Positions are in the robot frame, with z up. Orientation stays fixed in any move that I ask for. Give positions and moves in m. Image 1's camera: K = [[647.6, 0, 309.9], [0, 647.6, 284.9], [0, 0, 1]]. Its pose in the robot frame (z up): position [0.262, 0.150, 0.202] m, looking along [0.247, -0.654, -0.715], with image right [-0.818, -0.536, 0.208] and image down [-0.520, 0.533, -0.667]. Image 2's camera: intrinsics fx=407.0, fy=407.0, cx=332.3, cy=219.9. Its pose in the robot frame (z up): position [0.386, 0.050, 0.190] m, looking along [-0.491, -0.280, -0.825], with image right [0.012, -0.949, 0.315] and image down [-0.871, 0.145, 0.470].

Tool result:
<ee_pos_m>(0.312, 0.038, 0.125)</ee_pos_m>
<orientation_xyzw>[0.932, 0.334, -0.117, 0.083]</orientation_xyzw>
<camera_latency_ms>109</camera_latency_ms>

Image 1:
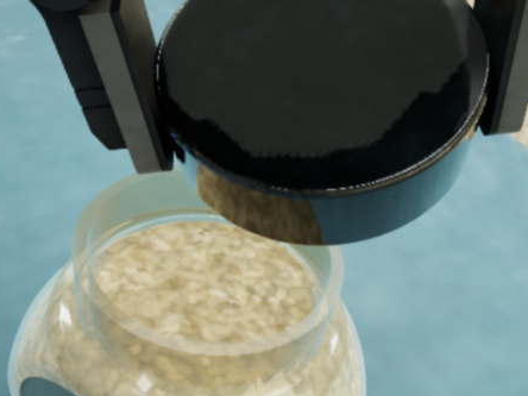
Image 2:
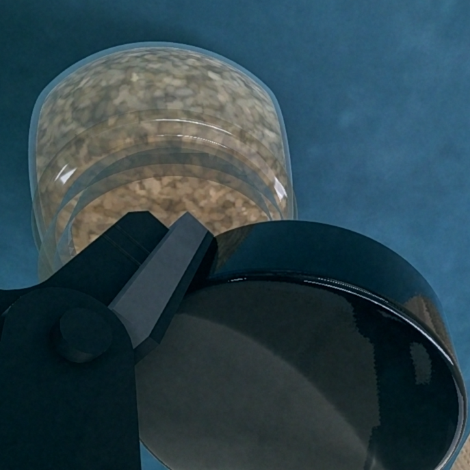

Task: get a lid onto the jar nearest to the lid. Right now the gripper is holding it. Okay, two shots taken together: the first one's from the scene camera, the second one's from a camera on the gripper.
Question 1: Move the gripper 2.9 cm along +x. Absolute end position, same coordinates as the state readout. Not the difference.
(0.341, 0.038, 0.125)
